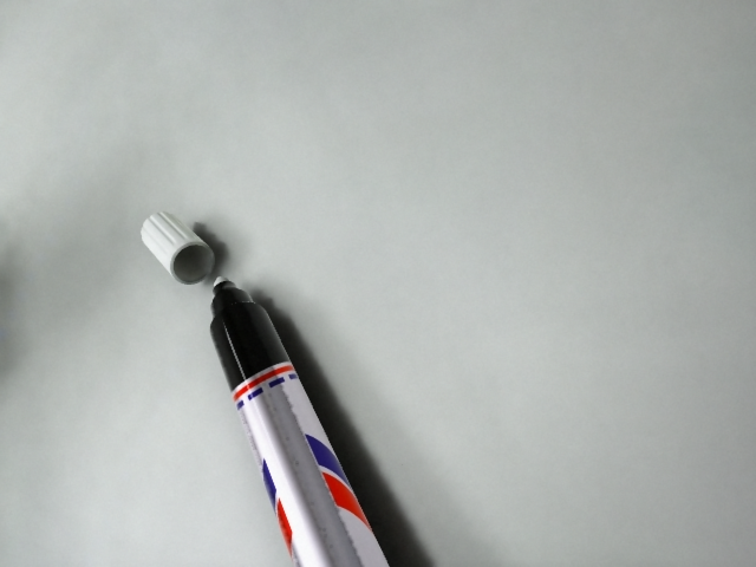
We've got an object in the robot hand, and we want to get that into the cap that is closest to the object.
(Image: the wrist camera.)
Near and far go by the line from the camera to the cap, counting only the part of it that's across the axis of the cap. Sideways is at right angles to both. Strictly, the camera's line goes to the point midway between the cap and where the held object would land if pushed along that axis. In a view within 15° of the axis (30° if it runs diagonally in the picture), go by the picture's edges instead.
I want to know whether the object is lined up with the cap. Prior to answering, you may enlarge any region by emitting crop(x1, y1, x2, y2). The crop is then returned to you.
crop(140, 200, 290, 350)
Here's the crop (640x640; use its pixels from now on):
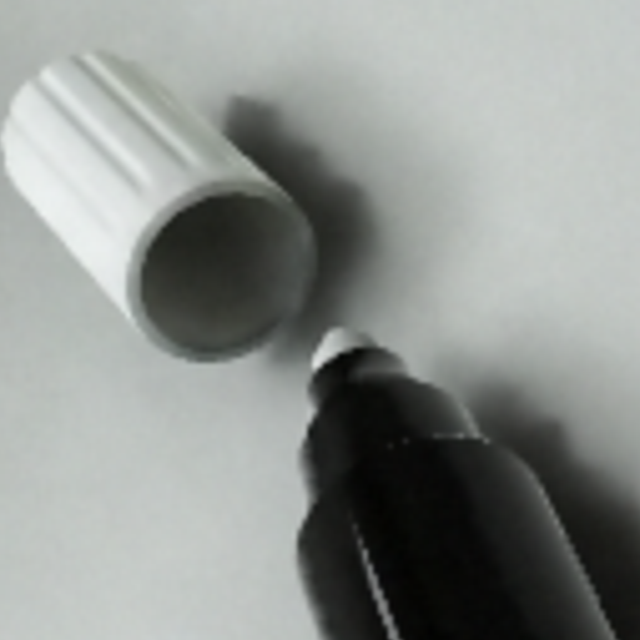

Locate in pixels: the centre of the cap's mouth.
(224, 273)

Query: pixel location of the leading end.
(337, 336)

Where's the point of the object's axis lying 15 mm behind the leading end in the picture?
(395, 474)

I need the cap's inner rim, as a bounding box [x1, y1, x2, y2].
[140, 192, 305, 352]

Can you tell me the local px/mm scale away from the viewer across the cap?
13.0

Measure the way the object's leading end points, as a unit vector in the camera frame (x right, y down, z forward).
[-0.40, -0.56, 0.72]

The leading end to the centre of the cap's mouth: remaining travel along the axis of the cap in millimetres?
14 mm

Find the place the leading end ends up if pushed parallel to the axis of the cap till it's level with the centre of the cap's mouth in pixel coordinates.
(254, 254)

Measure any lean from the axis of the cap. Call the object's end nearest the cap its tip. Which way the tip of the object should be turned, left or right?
It should be turned to the left.

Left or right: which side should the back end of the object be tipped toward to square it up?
Right

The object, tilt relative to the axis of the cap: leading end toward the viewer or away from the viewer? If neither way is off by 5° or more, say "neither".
neither

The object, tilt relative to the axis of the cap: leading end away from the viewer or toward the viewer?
Toward

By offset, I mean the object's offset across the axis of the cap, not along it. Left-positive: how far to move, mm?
2 mm

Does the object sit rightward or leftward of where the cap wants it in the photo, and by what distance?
Rightward, 2 mm
